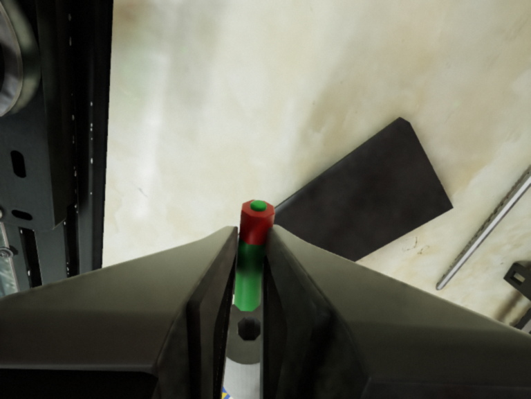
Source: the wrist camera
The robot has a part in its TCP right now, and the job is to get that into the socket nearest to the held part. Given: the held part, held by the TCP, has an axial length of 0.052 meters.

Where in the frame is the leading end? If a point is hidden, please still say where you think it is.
[247, 300]
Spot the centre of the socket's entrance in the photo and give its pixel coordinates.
[249, 327]
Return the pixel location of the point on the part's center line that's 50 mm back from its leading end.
[258, 207]
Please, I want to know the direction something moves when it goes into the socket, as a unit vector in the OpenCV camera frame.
[-0.04, 0.87, 0.50]
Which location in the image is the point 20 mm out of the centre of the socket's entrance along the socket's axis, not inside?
[249, 304]
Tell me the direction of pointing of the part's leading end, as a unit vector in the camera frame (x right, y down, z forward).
[-0.12, 0.87, 0.47]
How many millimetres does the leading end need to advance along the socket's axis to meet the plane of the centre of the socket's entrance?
27 mm
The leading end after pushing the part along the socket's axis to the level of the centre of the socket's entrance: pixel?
[247, 333]
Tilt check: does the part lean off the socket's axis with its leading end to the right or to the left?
left
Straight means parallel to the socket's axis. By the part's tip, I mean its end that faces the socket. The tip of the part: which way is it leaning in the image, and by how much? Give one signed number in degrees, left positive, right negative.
5°
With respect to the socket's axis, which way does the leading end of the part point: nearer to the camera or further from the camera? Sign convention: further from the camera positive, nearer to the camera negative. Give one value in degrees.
-1
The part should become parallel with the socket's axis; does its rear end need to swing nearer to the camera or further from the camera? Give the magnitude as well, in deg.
nearer, 1°
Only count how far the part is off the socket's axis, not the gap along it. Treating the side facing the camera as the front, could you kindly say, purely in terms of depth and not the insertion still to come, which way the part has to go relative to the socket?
Toward the back
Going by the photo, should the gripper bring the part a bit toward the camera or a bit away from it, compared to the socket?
A bit away from the camera, 3 mm.
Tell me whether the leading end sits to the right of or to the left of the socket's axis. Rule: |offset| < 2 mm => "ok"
ok
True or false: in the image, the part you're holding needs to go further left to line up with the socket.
False
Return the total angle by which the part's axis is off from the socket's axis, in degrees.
5°
